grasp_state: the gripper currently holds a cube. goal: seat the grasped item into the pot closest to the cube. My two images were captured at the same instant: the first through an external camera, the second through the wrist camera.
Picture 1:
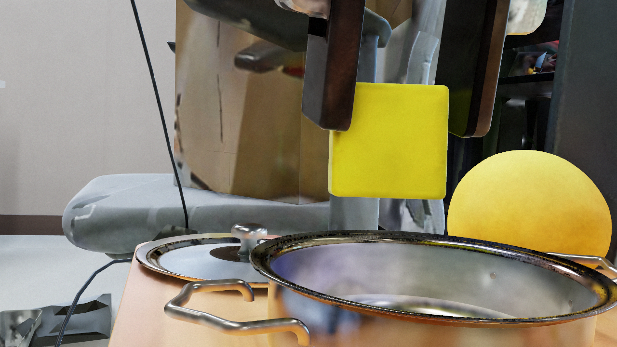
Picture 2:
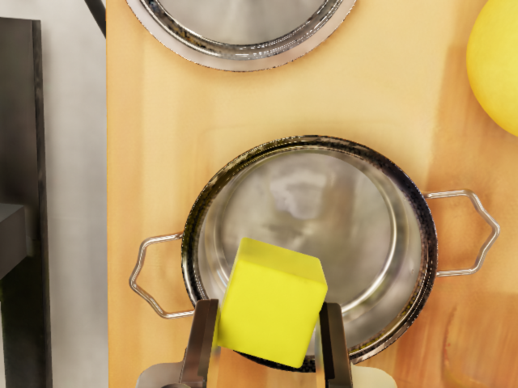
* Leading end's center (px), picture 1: (382, 196)
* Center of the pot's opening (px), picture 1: (426, 262)
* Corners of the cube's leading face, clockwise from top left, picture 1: (327, 194), (424, 197), (447, 200), (331, 196)
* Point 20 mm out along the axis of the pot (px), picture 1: (431, 193)
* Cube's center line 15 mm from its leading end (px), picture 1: (383, 142)
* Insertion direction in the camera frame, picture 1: [-0.06, 0.99, 0.09]
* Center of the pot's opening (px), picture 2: (308, 262)
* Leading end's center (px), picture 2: (269, 283)
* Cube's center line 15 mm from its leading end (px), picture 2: (269, 299)
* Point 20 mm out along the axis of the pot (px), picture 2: (312, 284)
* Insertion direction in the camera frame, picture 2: [0.02, -0.28, 0.96]
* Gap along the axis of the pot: 18.7 mm
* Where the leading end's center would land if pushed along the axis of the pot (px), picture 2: (270, 262)
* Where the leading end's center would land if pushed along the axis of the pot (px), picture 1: (377, 263)
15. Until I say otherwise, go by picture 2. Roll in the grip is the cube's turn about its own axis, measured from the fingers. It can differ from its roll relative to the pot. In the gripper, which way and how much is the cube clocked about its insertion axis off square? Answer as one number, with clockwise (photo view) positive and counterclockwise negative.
16°
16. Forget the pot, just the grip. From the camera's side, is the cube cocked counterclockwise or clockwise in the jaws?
clockwise
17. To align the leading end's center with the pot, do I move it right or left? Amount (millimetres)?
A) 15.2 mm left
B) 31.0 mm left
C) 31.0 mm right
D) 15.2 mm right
D
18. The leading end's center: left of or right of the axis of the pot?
Left
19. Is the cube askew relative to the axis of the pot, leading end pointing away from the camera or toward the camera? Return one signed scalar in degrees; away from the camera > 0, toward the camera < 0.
+6
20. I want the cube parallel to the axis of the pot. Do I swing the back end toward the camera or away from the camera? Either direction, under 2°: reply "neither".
Away
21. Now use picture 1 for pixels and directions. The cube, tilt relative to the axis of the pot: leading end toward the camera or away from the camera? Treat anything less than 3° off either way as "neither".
Toward
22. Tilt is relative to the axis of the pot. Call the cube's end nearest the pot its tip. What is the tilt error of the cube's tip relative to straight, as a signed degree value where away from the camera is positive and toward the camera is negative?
-5°
